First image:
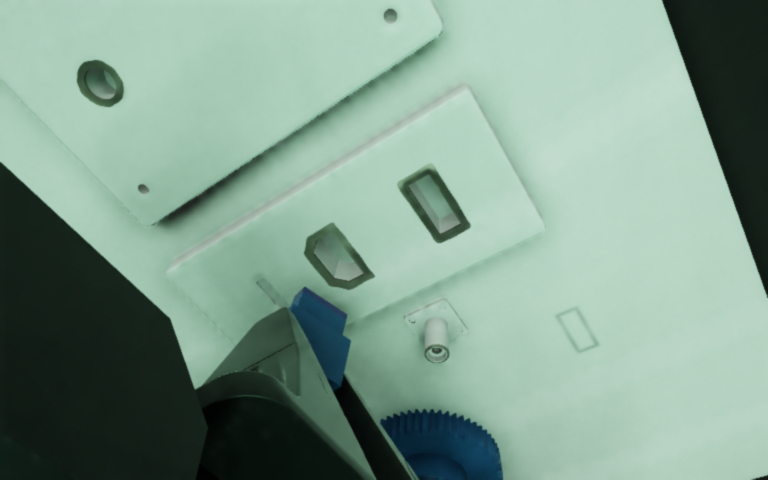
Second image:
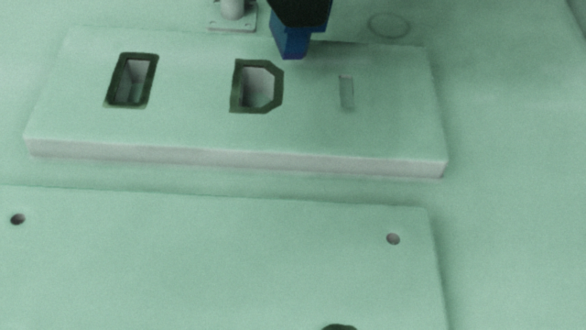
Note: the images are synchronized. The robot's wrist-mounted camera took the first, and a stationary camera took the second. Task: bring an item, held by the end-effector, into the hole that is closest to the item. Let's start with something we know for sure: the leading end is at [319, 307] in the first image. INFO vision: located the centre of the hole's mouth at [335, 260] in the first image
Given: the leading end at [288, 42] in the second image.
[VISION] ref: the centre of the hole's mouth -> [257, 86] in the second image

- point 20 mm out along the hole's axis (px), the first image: [324, 297]
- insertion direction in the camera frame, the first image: [0.07, -0.50, 0.86]
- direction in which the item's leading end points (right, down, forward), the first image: [0.12, -0.60, 0.79]
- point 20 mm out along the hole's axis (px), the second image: [258, 31]
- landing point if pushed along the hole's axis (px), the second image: [285, 73]
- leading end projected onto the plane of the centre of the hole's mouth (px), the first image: [326, 284]
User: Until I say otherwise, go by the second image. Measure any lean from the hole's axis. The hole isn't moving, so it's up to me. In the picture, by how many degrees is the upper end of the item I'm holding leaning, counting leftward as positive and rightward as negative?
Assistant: -6°
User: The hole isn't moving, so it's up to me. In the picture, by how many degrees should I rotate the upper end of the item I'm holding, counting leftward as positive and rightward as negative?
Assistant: 6°
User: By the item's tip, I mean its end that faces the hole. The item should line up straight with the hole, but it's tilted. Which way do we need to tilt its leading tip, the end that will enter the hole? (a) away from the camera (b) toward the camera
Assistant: a
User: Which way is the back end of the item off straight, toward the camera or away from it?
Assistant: Away from the camera, by 4°.
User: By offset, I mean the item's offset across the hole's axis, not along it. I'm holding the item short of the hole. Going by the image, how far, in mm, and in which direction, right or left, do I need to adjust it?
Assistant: 8.4 mm, left
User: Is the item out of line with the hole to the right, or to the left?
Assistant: right
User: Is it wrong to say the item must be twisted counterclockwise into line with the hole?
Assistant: Yes
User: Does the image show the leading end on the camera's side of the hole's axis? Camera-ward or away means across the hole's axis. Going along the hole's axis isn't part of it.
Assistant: no
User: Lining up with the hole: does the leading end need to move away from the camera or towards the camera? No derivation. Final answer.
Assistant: towards
